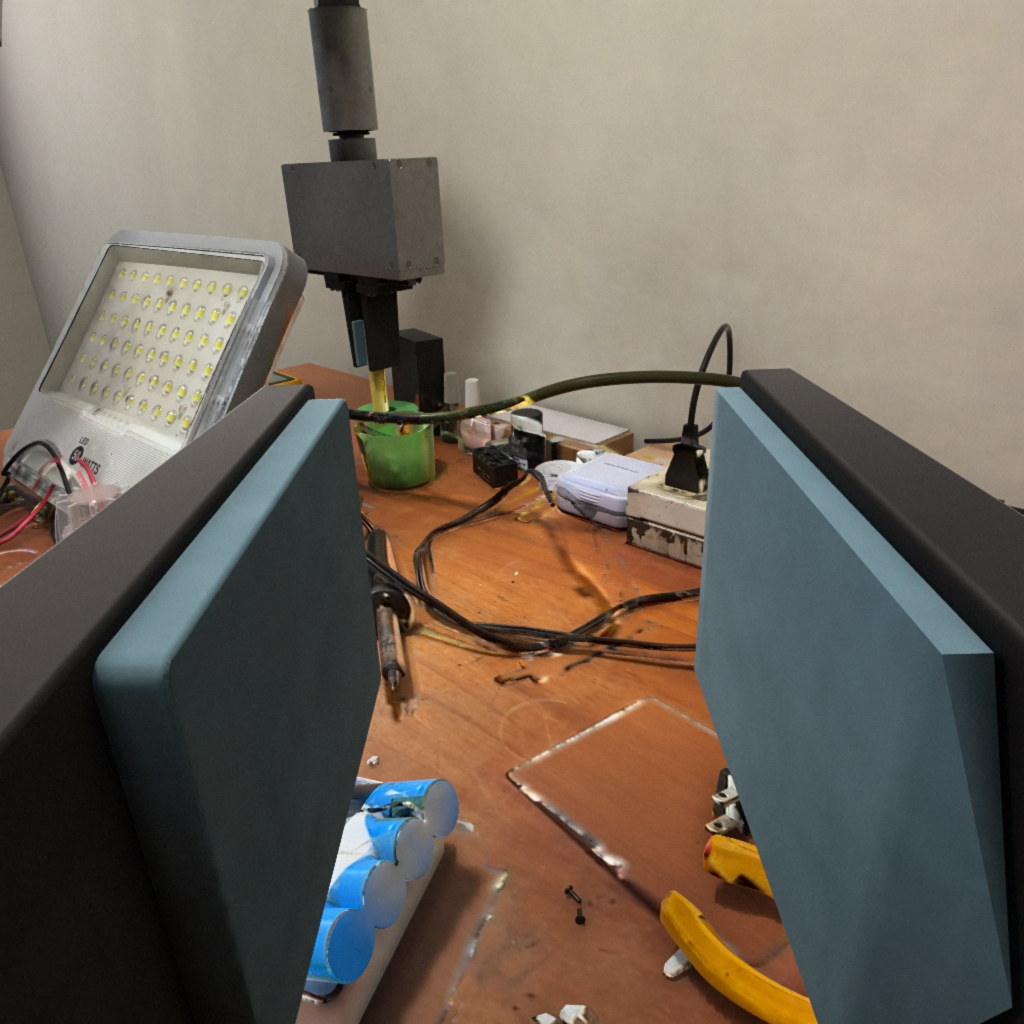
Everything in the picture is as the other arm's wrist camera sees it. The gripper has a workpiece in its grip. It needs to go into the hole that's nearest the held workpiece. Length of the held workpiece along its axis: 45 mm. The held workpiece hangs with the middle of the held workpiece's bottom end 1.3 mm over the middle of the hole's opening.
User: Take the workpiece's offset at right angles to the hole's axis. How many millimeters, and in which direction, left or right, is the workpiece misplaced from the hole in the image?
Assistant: 5 mm, left
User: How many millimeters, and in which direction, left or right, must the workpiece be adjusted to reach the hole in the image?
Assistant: 5 mm, right
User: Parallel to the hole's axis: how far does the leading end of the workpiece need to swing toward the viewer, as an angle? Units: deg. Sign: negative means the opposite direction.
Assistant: 0
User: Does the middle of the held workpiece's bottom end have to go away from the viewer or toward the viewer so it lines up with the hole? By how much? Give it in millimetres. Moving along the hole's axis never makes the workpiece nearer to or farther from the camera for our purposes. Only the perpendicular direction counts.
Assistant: Hard to tell from this view: probably between 3 mm away and 16 mm away. A closer look or another angle would help.
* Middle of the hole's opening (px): (386, 409)
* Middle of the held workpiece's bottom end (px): (381, 410)
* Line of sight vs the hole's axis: 73 degrees
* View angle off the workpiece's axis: 74 degrees
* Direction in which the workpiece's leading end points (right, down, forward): [0.04, 0.91, 0.41]
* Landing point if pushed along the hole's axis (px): (381, 412)
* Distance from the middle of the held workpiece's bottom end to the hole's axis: 8 mm
